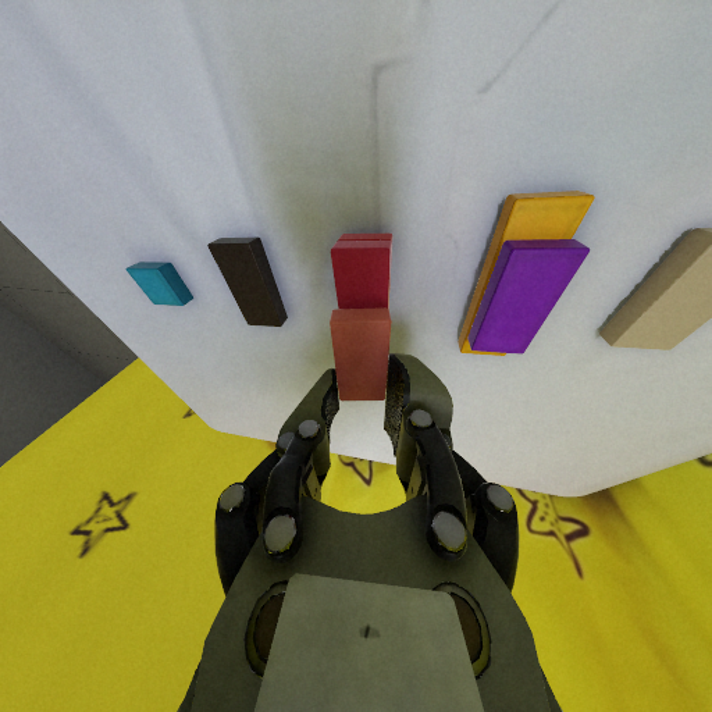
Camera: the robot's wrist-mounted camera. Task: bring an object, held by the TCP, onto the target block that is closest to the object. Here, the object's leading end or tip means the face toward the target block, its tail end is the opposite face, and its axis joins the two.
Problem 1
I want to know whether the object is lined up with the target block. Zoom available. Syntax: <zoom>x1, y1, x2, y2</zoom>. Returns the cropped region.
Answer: <zoom>250, 230, 470, 450</zoom>
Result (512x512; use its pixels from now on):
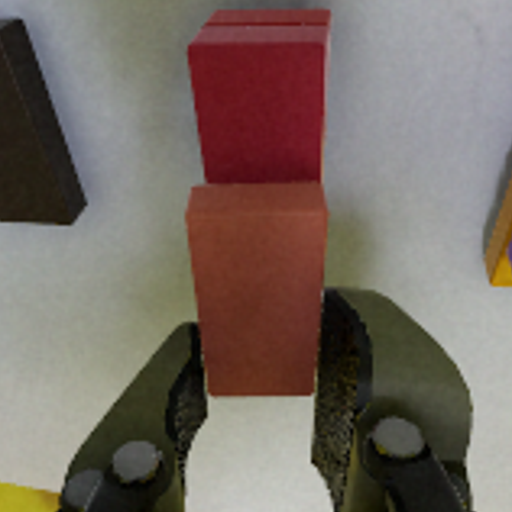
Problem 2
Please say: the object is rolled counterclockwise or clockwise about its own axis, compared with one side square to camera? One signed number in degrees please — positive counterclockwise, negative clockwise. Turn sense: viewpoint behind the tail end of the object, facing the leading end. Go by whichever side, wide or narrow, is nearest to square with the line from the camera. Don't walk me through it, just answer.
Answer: 0
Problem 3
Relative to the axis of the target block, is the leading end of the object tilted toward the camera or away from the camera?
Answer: away
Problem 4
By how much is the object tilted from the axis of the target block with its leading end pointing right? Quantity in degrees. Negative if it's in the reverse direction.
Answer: -9
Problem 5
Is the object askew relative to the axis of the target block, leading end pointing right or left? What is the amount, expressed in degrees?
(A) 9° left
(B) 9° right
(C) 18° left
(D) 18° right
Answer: A
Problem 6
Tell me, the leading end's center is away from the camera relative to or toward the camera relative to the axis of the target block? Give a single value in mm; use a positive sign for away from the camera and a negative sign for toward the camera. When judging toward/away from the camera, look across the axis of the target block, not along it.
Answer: 23
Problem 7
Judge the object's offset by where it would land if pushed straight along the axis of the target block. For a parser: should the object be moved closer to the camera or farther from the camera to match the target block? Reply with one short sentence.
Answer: It should be moved closer to the camera.
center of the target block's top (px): [260, 173]
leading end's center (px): [258, 286]
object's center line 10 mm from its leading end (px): [259, 312]
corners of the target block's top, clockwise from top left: [182, 43], [327, 42], [318, 269], [214, 262]
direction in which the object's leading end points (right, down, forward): [0.01, -0.64, 0.77]
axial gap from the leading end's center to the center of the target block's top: 15 mm
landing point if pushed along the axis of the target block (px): [267, 250]
